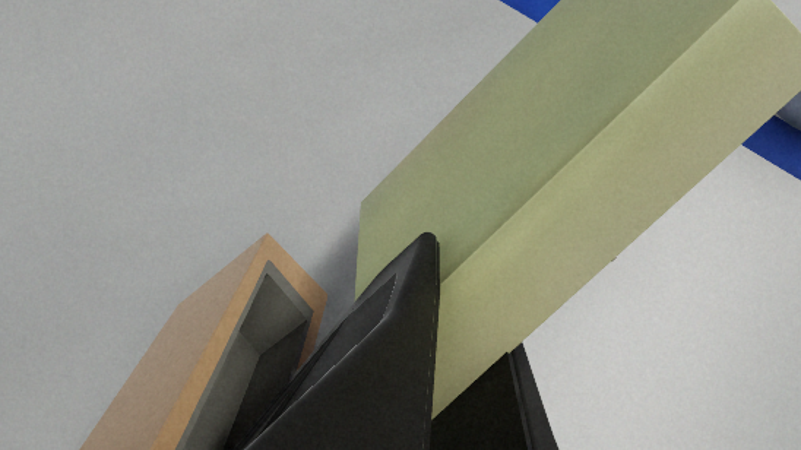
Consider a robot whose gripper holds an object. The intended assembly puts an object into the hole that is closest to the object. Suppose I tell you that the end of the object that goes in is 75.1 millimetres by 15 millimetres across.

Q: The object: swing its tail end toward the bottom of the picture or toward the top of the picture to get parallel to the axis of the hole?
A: Down
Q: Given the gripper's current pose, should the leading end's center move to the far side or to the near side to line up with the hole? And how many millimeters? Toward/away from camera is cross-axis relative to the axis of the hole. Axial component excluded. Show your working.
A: Leading end at (381, 289), hole at (251, 388)
Gap along the axis ≈ 33.3 mm
Pushed straight in, it lands at (263, 378)
Its miss has a component of 15.4 px to the far side
Scale that way ≈ 2.84 px/mm
Offset = 15.4 / 2.84 = 5.4 mm
Answer: Near side, 5.4 mm
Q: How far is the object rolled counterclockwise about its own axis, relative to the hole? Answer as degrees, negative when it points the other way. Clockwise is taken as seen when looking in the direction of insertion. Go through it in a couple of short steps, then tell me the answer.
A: Across its leading end, its midline runs from (355, 266) to (405, 311)
Matched to the hole, that would run from (356, 266) to (405, 311)
So it's rolled about 1° counterclockwise
Answer: 1
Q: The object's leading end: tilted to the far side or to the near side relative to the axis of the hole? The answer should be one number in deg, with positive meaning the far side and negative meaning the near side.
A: -2
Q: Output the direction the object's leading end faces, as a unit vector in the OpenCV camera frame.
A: [-0.72, 0.68, 0.13]
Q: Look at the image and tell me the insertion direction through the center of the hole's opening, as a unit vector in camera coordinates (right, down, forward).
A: [-0.77, 0.62, 0.18]
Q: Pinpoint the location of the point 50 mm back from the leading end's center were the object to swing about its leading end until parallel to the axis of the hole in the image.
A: (579, 139)
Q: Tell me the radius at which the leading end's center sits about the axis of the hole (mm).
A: 5.4 mm
